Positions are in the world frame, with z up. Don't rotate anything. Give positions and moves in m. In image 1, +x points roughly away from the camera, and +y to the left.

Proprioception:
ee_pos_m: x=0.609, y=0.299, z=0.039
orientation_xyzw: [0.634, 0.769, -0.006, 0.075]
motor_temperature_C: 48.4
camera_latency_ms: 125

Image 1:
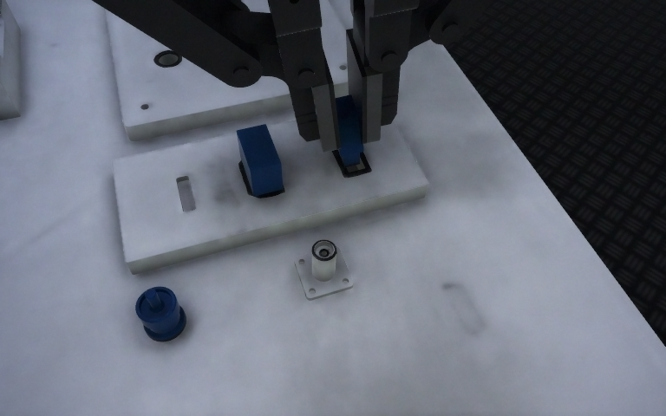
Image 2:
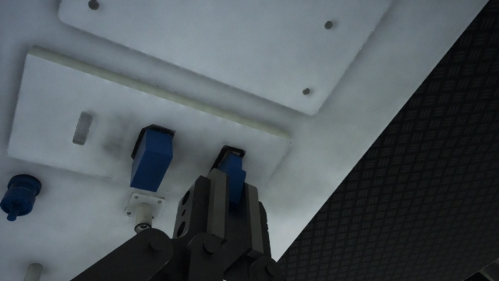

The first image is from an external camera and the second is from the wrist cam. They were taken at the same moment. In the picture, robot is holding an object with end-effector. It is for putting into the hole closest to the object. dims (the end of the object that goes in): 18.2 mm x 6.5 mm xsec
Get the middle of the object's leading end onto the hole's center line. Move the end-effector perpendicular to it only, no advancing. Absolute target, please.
x=0.608, y=0.298, z=0.039
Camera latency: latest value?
125 ms
